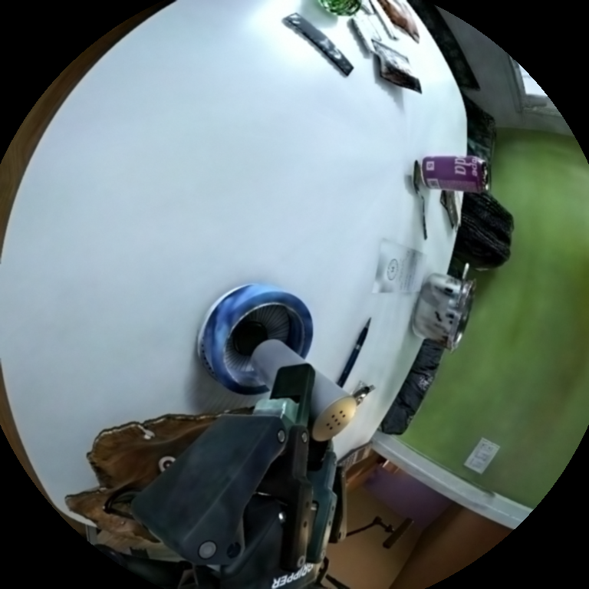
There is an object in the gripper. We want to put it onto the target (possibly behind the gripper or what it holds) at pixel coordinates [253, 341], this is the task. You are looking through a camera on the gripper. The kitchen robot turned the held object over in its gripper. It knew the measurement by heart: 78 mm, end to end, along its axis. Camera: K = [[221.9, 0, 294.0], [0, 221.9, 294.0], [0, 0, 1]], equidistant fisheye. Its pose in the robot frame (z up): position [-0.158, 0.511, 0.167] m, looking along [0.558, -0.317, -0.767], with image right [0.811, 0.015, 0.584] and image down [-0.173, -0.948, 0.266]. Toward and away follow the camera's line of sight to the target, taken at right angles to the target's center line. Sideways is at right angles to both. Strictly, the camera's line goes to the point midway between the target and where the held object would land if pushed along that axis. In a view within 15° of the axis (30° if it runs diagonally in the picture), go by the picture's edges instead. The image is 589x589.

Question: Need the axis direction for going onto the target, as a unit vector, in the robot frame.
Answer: [0.00, 0.00, -1.00]

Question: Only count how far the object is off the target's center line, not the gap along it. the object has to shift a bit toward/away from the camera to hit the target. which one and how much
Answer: toward, 4.2 mm

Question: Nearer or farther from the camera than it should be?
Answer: farther

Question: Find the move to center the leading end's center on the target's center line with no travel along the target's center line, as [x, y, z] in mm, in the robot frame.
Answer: [-2.2, 3.6, 0.0]

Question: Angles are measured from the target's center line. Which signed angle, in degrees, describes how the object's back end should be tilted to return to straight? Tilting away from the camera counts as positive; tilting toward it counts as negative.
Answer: +5°

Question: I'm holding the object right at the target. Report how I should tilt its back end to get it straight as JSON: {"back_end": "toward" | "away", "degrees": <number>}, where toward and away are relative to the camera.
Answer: {"back_end": "away", "degrees": 5}
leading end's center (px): (269, 357)
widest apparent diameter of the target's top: 35 px
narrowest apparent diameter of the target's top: 27 px
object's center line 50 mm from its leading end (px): (306, 393)
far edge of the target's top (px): (263, 351)
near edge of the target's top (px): (243, 331)
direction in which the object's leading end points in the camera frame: [-0.53, -0.22, 0.82]
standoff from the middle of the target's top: 2.27 cm
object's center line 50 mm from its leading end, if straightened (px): (310, 394)
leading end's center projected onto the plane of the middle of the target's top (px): (256, 344)
